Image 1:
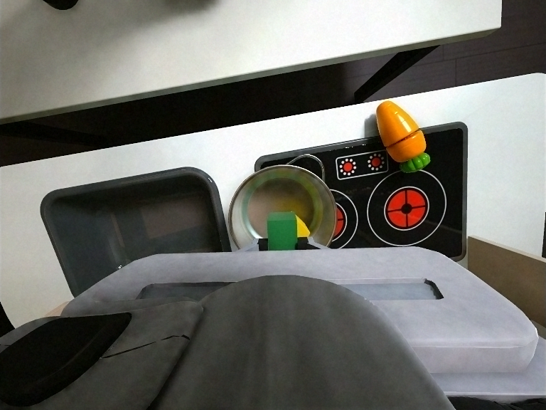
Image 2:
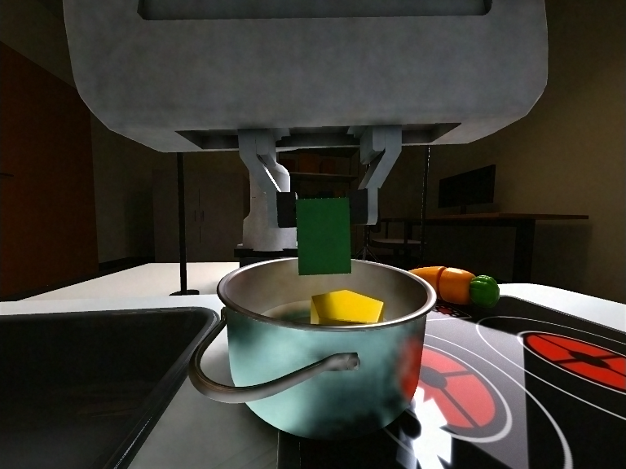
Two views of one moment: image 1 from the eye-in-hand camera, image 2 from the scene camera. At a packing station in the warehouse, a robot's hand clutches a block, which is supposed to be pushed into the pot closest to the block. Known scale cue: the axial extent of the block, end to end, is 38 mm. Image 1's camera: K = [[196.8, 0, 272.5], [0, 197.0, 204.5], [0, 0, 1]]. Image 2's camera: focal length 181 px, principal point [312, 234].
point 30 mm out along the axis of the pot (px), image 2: [324, 227]
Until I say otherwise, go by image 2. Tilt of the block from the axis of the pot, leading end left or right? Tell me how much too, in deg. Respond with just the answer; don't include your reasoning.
right, 3 deg
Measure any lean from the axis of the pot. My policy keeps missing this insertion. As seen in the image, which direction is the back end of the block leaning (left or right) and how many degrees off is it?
Left, 3 degrees
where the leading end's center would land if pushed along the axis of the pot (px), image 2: [322, 277]
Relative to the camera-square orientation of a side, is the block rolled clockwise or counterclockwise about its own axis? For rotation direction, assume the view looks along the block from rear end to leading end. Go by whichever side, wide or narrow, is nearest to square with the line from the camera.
counterclockwise
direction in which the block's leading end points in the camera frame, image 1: [0.05, -0.16, 0.99]
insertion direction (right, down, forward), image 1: [-0.01, -0.18, 0.98]
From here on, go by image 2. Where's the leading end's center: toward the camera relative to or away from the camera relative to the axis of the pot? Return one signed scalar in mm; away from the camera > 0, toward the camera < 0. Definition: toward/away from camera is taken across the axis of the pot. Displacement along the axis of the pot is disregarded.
-7.4
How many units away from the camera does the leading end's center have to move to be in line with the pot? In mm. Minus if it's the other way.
7.4
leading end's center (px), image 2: [322, 266]
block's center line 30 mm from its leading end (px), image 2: [320, 216]
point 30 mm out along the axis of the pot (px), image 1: [285, 229]
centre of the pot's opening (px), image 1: [283, 220]
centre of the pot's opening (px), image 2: [323, 274]
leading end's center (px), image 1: [282, 229]
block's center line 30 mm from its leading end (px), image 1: [282, 238]
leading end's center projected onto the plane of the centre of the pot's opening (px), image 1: [282, 227]
